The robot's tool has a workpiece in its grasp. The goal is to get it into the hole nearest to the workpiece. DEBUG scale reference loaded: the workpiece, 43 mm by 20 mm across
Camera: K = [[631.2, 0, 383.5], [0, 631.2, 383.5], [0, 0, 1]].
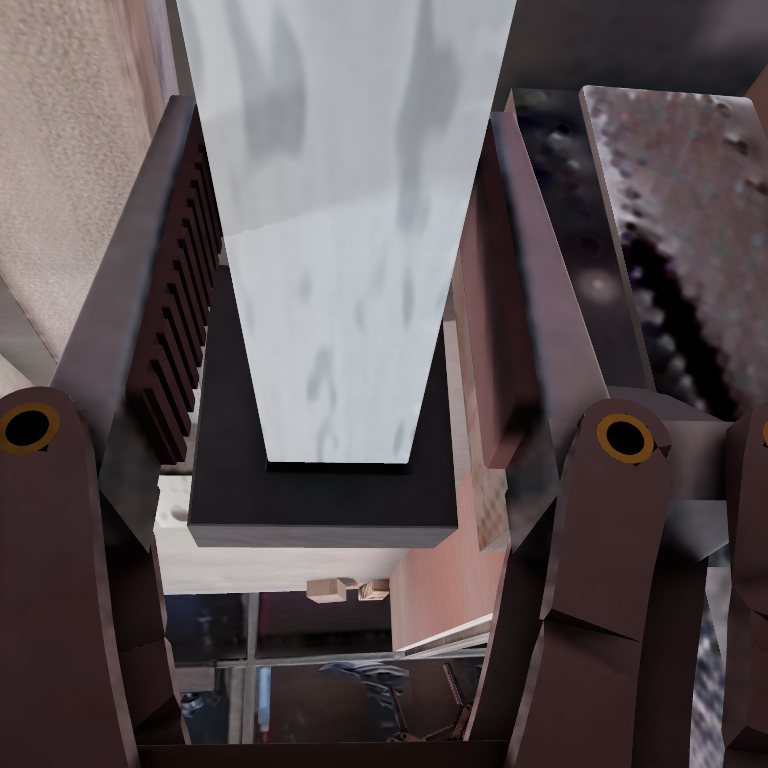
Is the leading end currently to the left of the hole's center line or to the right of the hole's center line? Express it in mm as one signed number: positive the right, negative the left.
-0.7

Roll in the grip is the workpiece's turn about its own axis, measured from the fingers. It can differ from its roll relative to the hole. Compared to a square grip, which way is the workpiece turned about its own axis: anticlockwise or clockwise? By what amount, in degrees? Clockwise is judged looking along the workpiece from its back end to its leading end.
0°

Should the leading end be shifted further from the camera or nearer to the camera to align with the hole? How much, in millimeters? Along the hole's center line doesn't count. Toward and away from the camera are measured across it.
0.3 mm further

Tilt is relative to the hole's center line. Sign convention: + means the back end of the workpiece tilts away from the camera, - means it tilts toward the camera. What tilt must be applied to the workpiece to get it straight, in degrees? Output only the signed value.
-6

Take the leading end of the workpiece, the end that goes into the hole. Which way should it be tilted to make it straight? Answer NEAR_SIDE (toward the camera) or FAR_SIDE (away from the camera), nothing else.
FAR_SIDE

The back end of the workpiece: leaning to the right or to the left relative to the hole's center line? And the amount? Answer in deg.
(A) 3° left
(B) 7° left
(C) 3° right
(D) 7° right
B

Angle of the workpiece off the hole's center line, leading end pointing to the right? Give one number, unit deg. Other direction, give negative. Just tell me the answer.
+7

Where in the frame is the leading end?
[339, 434]

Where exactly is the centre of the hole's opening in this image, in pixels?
[340, 438]

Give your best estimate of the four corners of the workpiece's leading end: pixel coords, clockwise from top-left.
[273, 405], [405, 408], [408, 464], [268, 462]

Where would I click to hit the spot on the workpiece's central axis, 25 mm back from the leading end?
[340, 393]

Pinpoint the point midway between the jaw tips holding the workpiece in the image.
[344, 155]

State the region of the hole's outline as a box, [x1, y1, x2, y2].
[265, 401, 412, 475]

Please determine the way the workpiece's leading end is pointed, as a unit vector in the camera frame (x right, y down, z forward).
[-0.07, 0.53, 0.84]

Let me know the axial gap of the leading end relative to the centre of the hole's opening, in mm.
4.0

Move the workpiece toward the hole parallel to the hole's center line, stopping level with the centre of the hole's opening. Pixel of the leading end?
[338, 438]

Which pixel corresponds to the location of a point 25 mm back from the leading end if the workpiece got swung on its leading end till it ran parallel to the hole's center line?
[348, 403]
